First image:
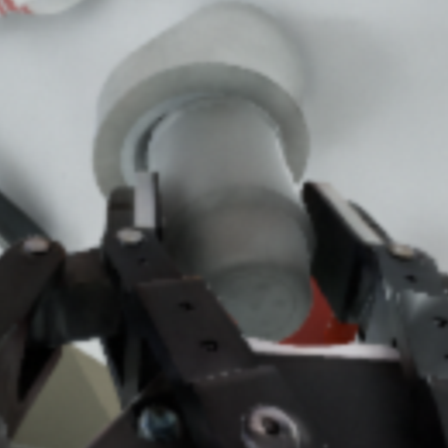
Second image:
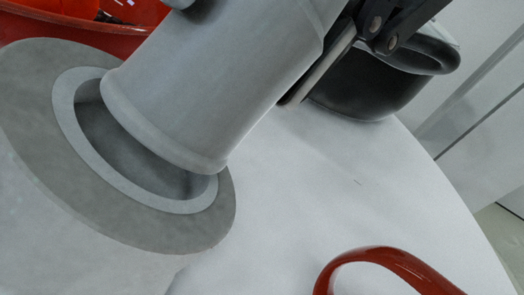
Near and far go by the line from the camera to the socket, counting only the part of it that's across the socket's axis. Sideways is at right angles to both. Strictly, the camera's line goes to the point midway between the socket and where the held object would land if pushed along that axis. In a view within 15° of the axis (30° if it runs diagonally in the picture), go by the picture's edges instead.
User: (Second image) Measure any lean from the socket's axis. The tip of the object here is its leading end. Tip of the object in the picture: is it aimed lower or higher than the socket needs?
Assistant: lower
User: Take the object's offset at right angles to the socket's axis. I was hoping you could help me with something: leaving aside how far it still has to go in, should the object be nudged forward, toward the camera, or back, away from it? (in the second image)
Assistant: forward
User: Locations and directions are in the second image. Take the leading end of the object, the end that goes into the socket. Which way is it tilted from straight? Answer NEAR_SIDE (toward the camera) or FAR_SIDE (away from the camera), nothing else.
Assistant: NEAR_SIDE
